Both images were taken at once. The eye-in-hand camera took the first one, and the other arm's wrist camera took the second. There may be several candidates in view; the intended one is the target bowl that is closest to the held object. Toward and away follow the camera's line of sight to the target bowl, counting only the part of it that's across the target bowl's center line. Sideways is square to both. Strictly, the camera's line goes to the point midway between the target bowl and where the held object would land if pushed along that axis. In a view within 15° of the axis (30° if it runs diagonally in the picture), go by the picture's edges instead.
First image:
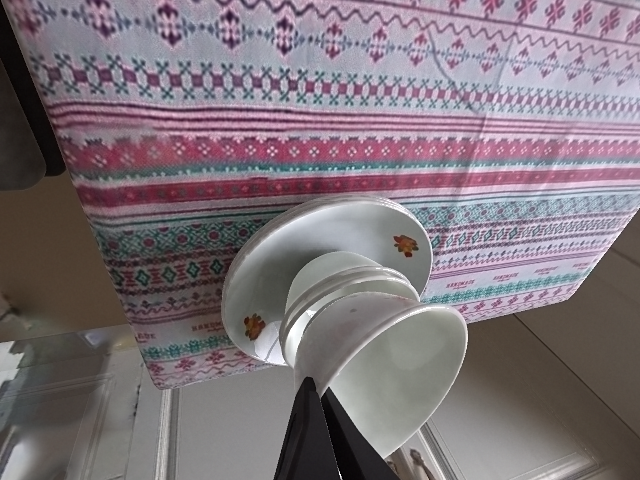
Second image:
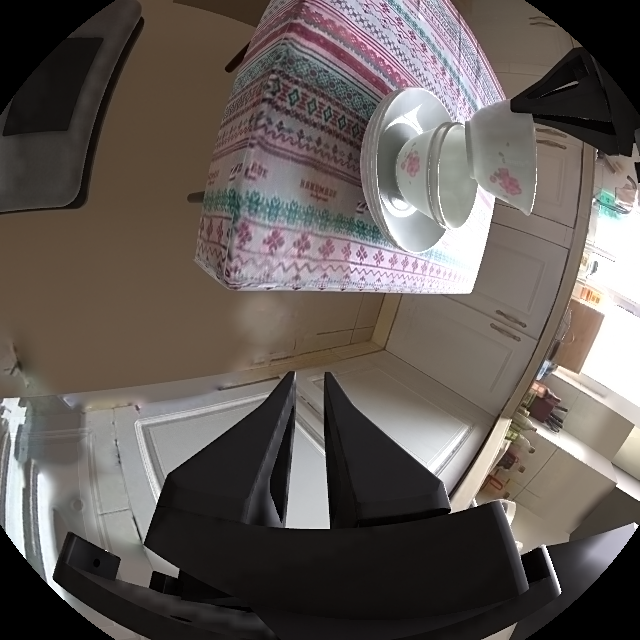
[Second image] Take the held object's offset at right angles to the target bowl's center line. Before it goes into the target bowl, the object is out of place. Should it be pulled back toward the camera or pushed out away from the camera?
Pushed out

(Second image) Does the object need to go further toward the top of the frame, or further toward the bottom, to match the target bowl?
Further toward the bottom

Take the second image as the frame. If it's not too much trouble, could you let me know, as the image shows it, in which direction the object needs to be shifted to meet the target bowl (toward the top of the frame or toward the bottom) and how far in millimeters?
Toward the bottom of the frame, 27.9 mm

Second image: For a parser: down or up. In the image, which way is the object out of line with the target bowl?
up

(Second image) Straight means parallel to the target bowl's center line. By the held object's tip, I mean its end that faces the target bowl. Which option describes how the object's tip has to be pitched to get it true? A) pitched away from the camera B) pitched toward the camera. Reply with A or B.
A

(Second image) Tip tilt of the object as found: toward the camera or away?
As found, the tip is tilted 15° toward the camera.

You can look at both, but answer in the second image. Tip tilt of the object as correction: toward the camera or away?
As correction, the tip should be tilted 15° away from the camera.

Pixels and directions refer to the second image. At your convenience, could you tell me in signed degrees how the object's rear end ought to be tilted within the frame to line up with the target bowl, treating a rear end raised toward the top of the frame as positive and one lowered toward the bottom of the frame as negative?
-4°

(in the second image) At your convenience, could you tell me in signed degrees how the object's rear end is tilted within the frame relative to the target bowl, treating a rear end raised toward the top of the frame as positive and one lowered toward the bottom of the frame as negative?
+4°
